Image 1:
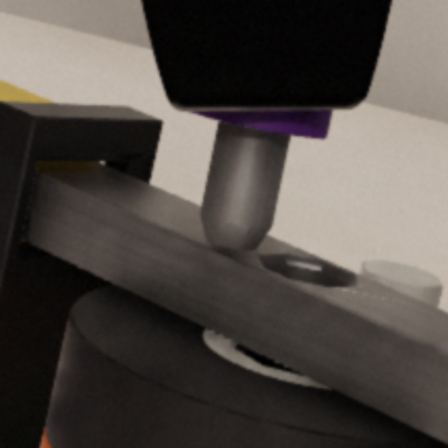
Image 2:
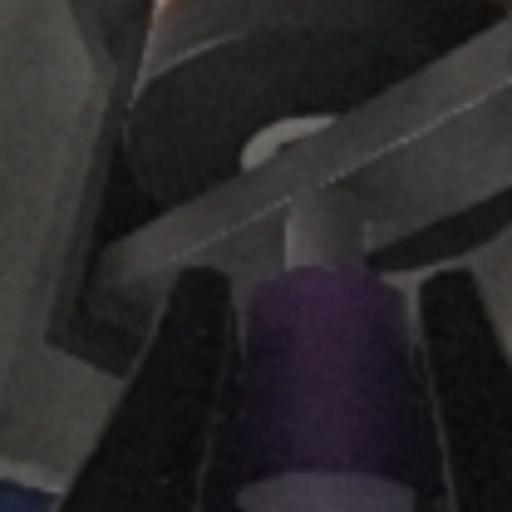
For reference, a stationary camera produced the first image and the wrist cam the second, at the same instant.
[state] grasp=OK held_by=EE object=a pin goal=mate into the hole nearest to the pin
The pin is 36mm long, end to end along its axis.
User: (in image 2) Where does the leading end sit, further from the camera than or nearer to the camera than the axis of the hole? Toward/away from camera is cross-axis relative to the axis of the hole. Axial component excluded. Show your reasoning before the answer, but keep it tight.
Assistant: Image 2: leading end at [325, 196], hole at [323, 232]
Image 1: leading end at [231, 245], hole at [307, 270]
Let g be the gap along the axis, d the offset away from image 2's camera, and s the offset to the right in image 2
s ≈ -0.2 mm
In image 2 it looks -4.0 mm out along the axis: 0.85 g + 0.53 d = -4.0
In image 1 it looks -8.9 mm across the axis (right is positive): 1.0 d - 0.04 s = -8.9
Solving: g = 0.8 mm, d = -8.9 mm
Answer: nearer
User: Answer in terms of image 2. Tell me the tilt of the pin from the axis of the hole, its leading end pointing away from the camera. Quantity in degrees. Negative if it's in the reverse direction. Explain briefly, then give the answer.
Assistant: Leading end at [325, 196]
30 mm back along its center line: [326, 445]
If it were straight, that would be at [298, 447]
The difference has a component of 3.2 px nearer to the camera
At about 3.63 px/mm, that's 3.2 / 3.63 = 0.9 mm
Its back end leans asin(0.9 / 30) = 2° that way, so its leading end points further from the camera
Answer: 2
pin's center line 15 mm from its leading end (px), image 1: [257, 114]
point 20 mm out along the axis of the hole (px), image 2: [307, 384]
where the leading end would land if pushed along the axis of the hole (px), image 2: [325, 190]
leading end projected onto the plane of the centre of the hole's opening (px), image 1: [229, 253]
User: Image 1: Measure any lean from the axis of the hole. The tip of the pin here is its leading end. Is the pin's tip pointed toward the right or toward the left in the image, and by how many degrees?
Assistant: Toward the right, 2°
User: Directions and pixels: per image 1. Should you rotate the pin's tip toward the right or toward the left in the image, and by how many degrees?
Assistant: Toward the left, 2°
